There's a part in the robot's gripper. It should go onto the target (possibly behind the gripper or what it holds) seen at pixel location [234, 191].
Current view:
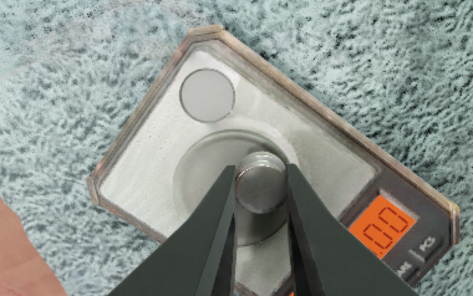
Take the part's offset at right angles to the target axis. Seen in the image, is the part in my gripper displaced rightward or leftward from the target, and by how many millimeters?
Rightward, 9 mm
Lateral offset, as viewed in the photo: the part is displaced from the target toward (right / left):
Right
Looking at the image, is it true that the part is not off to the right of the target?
No
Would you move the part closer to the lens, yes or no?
No
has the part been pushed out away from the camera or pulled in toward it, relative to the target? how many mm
pulled in toward the camera, 11 mm
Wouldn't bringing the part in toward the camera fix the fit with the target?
No
